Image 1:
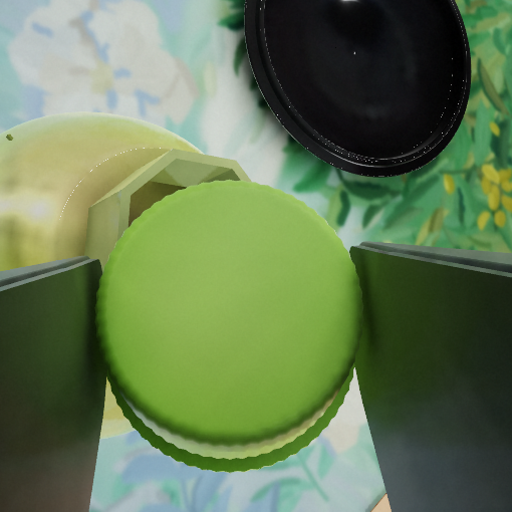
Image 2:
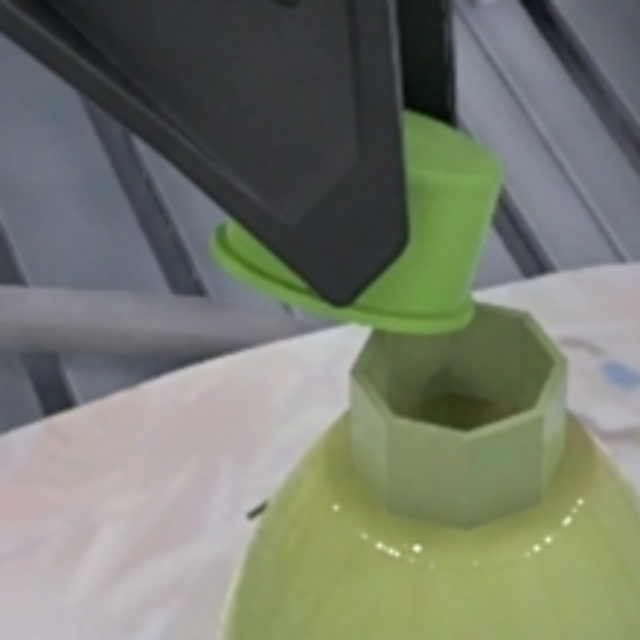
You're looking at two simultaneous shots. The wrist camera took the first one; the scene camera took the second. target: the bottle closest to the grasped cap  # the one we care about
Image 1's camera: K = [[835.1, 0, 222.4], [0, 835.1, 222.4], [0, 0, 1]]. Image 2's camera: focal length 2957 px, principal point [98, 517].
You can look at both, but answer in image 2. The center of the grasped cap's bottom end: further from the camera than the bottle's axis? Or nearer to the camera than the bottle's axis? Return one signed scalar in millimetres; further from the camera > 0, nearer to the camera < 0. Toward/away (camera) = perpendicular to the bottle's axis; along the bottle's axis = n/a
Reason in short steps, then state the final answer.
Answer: Image 2: leading end at [340, 280], bottle at [458, 366]
Image 1: leading end at [230, 340], bottle at [200, 237]
Let g be the gap along the axis, d the offset away from image 2's camera, and s the offset to the right in image 2
s ≈ -14.3 mm
In image 2 it looks 10.5 mm out along the axis: 0.74 g + 0.67 d + 0.02 s = 10.5
In image 1 it looks -0.4 mm out along the axis: 0.44 g - 0.89 d + 0.07 s = -0.4
Solving: g = 10.5 mm, d = 4.5 mm
=> 4.5

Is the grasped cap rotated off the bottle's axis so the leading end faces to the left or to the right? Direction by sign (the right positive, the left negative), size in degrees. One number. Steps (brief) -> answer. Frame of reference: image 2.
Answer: Leading end at [340, 280]
10 mm back along its center line: [362, 203]
If it were straight, that would be at [339, 216]
The difference has a component of 23.4 px to the right
At about 8.3 px/mm, that's 23.4 / 8.3 = 2.8 mm
Its back end leans asin(2.8 / 10) = 16° that way, so its leading end points to the left
=> -16

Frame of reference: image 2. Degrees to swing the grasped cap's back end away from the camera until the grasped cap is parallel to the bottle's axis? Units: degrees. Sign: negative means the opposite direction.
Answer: -24

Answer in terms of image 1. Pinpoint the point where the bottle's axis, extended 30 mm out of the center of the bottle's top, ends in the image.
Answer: [312, 201]

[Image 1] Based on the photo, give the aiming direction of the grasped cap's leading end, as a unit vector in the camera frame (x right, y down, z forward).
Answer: [0.01, 0.33, 0.94]

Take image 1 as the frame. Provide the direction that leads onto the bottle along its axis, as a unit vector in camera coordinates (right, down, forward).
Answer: [-0.44, 0.15, 0.88]

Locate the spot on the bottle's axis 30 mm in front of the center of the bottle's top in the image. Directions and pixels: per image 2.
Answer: [460, 175]

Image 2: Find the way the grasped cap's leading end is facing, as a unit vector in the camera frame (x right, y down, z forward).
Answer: [-0.24, 0.90, 0.37]

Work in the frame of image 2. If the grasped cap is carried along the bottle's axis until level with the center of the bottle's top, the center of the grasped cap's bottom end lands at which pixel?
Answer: [342, 344]

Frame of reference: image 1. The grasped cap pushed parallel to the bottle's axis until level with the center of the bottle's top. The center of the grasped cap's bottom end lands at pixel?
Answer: [196, 342]

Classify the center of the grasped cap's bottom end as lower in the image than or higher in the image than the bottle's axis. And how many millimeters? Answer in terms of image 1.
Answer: Lower, 14.6 mm
